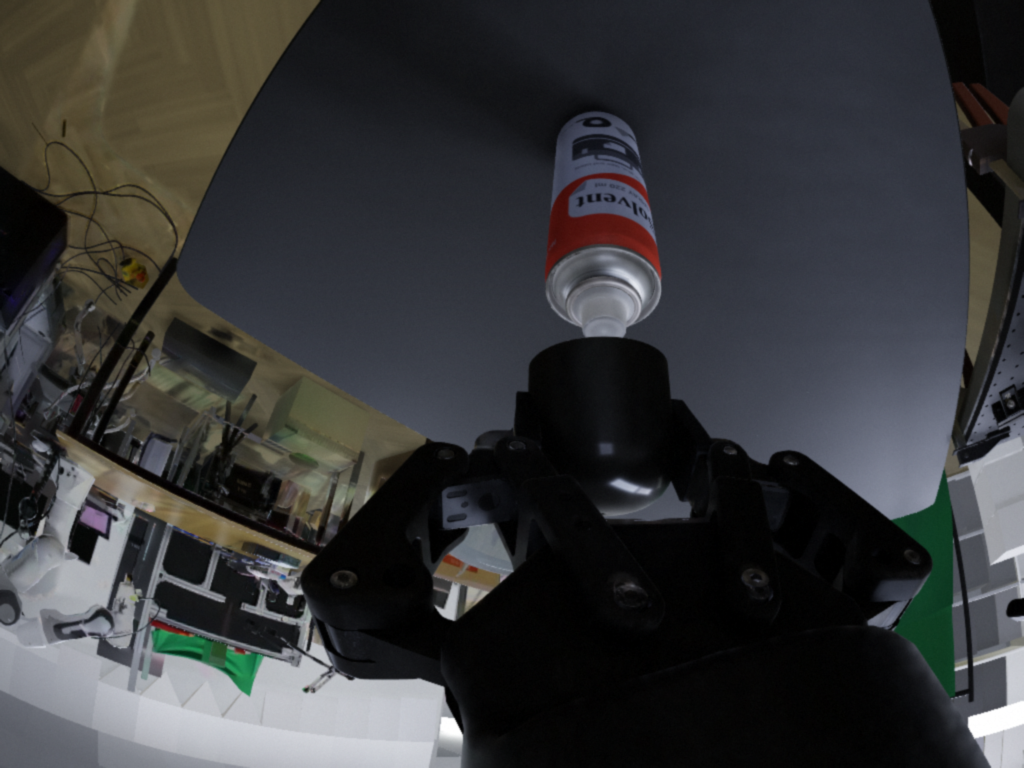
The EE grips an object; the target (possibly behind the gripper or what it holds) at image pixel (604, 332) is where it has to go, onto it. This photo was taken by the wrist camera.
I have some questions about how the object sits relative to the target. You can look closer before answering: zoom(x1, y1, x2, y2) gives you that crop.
zoom(460, 300, 760, 600)
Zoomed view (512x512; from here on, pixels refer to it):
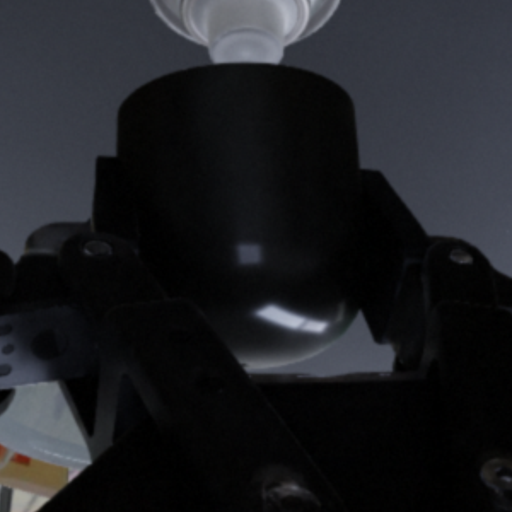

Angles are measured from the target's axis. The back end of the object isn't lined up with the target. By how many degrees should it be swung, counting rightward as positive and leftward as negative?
-2°

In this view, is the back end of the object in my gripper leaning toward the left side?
No

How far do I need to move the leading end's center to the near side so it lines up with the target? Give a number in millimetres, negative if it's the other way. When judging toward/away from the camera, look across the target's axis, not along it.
-1

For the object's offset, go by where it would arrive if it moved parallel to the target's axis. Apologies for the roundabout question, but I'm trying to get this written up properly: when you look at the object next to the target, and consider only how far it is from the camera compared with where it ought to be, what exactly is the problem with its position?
It's too close to the camera

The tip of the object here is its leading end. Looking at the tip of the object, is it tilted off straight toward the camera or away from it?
Toward

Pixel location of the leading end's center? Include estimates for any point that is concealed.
[236, 120]

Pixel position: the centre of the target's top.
[246, 54]

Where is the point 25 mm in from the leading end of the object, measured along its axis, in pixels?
[239, 229]

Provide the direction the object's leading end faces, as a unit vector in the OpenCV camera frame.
[0.04, -0.92, 0.40]

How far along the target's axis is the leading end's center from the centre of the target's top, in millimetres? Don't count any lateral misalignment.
20 mm

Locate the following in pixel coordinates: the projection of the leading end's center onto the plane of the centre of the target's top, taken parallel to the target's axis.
[236, 50]
